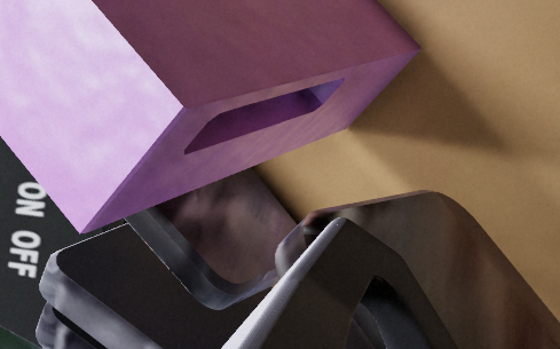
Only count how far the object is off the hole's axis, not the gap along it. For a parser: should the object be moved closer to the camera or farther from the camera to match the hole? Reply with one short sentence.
It should be moved farther from the camera.
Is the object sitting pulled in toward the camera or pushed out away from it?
Pulled in toward the camera, 26.4 mm.
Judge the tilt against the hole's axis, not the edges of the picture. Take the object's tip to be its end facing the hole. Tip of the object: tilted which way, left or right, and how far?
4° to the right
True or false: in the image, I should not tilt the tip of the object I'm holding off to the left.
False
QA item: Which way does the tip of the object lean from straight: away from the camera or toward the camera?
The tip leans 9° away from the camera.
